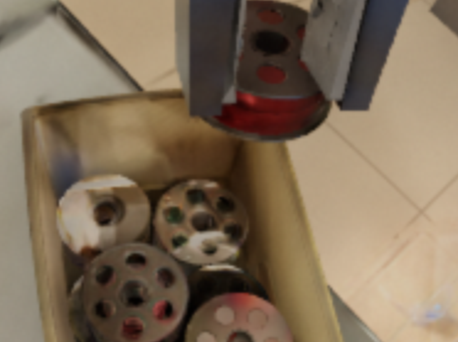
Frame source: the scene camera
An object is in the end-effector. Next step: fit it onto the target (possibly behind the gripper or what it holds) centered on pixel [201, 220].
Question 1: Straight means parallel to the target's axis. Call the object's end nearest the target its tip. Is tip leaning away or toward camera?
toward
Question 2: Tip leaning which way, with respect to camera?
Toward the camera.
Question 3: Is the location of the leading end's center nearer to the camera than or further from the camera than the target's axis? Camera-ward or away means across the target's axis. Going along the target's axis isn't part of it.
Nearer
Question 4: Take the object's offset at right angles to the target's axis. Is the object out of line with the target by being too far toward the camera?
Yes
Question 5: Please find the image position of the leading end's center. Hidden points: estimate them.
(259, 89)
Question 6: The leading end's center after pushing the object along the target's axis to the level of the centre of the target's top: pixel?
(213, 238)
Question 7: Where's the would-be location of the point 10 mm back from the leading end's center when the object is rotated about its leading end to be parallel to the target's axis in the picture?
(271, 52)
